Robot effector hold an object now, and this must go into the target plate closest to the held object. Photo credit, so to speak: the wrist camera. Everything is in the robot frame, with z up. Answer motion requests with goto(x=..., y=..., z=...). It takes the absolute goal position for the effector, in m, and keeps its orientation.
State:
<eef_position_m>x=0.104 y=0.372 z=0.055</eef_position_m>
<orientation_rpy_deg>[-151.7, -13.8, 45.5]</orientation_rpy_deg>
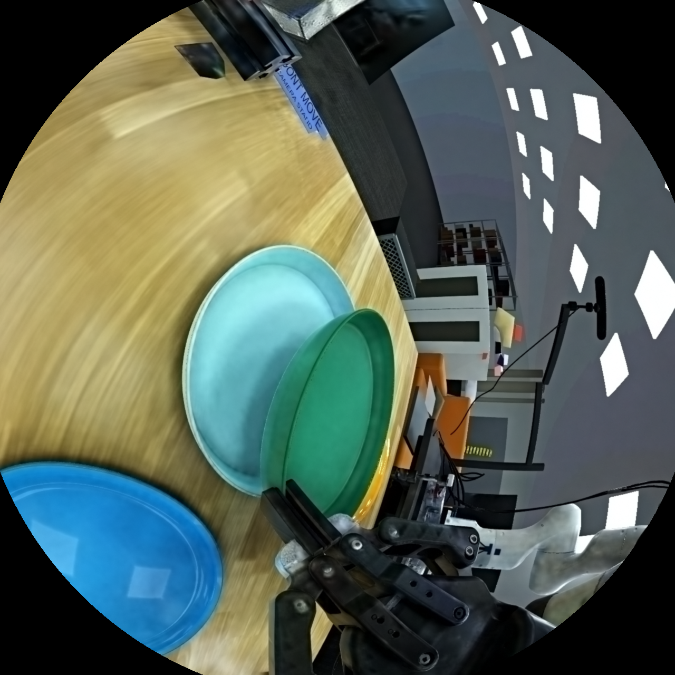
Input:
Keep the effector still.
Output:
goto(x=0.104, y=0.372, z=0.055)

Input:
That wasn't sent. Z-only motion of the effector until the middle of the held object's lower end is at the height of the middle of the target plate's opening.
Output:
goto(x=0.104, y=0.372, z=0.044)
